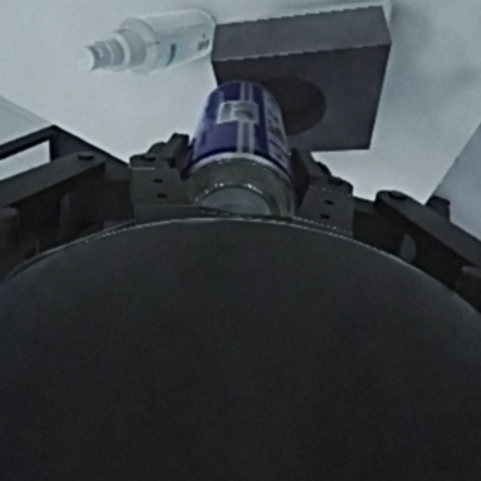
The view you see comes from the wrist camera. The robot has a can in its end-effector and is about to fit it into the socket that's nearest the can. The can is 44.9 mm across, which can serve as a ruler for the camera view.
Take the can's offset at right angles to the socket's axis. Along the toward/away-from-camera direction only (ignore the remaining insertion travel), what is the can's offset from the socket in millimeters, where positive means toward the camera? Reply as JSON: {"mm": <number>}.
{"mm": 6}

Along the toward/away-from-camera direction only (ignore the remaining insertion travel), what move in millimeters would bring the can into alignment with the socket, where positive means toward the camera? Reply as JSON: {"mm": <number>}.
{"mm": -6}

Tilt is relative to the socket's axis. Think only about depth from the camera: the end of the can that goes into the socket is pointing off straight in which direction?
Away from the camera

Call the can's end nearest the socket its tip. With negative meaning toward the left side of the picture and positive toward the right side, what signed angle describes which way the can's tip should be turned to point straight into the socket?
+2°

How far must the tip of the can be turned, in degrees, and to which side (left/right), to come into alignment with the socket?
2 degrees, right

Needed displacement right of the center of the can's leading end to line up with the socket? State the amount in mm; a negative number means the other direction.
24

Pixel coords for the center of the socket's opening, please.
(282, 109)

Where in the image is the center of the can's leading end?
(240, 118)

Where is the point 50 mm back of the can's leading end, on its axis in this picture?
(237, 160)

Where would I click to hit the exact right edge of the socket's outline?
(326, 109)

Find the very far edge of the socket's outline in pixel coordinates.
(280, 136)

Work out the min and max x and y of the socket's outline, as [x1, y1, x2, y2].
[240, 77, 326, 135]

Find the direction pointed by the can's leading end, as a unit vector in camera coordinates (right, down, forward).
[0.06, -0.48, 0.87]

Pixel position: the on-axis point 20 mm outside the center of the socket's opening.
(283, 135)

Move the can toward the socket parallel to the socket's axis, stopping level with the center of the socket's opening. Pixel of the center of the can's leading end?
(241, 101)

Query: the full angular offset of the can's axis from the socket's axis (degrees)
27°
